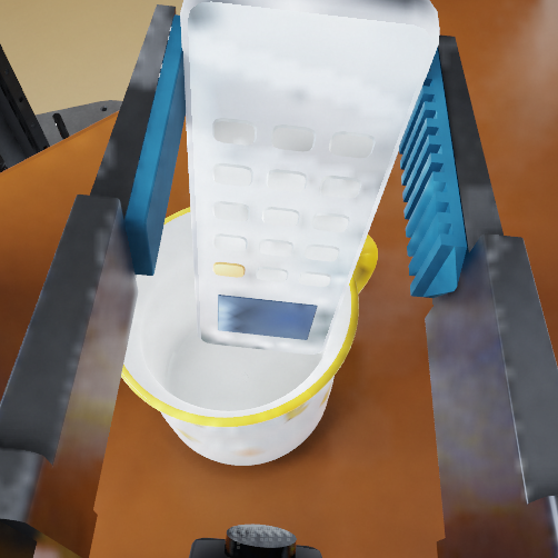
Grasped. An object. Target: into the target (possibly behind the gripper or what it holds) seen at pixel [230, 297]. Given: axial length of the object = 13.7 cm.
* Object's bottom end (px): (261, 336)
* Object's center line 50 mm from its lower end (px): (272, 261)
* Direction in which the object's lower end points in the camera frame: [-0.07, 0.56, 0.82]

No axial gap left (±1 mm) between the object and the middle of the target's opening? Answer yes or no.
No
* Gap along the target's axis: 16 mm
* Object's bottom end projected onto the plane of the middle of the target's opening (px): (263, 354)
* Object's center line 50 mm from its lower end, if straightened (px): (253, 260)

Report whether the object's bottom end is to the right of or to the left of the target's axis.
Right

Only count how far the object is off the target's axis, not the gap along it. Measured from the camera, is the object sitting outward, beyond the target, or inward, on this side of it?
Inward

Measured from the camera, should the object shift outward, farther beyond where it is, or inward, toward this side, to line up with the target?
Outward

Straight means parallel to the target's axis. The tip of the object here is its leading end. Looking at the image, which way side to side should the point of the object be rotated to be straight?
Right

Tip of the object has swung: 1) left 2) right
1

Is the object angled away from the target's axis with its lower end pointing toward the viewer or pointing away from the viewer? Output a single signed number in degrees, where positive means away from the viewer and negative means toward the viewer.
1
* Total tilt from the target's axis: 6°
